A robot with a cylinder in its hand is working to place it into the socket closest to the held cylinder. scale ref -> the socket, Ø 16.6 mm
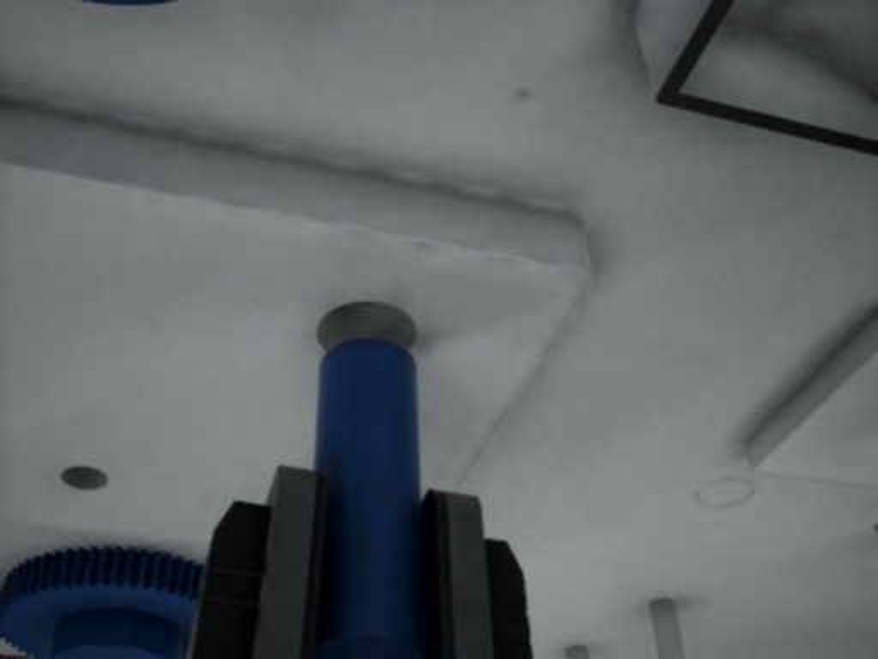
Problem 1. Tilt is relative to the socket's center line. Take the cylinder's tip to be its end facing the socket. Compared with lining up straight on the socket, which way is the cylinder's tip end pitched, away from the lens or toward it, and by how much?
Away from the lens, 4°

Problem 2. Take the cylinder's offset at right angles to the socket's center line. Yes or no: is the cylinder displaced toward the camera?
Yes
